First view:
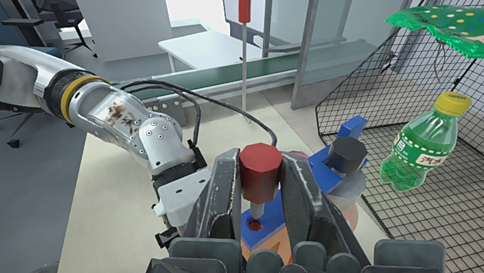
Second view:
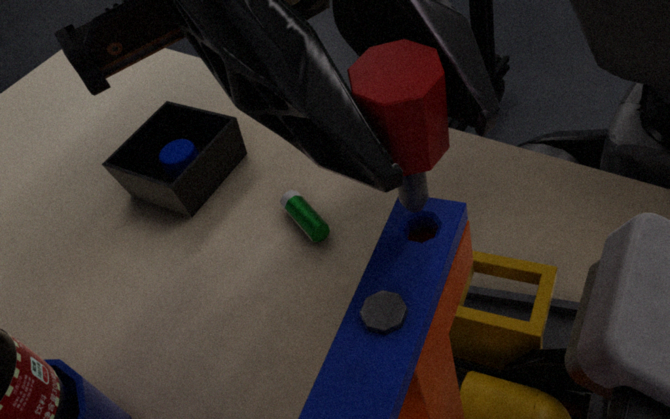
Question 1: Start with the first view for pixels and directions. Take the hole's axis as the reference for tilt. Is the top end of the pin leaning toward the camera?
No
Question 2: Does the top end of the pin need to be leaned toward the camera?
Yes
